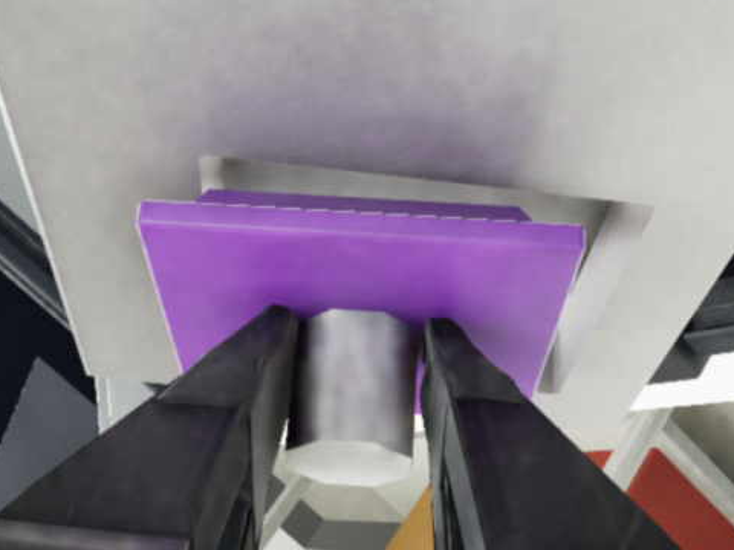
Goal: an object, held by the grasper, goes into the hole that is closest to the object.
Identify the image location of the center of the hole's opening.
[405, 292]
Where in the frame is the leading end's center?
[362, 273]
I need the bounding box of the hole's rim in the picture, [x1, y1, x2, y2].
[198, 154, 657, 394]
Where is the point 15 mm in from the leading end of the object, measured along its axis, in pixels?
[355, 372]
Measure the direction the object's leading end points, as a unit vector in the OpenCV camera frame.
[0.06, -0.89, 0.46]
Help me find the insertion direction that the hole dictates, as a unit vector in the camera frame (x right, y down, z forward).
[0.09, -0.88, 0.47]
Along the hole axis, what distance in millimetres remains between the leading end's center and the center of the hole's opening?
2 mm
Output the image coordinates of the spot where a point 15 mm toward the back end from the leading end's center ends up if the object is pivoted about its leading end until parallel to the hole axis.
[352, 371]
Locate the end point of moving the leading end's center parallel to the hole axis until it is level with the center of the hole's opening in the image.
[363, 260]
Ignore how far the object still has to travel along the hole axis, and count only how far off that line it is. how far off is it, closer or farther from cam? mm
closer, 8 mm
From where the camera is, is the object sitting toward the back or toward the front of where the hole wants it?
front
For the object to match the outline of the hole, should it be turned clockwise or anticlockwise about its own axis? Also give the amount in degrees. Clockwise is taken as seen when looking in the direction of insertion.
3° clockwise
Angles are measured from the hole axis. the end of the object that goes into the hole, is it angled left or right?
left
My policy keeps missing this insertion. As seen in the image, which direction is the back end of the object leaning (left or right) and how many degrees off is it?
Right, 2 degrees
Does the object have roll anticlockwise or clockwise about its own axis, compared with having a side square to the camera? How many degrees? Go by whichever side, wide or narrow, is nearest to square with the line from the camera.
1° anticlockwise
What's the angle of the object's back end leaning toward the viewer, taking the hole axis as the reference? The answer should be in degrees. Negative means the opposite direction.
-1
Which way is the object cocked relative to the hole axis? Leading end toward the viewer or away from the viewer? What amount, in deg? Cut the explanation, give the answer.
1° toward
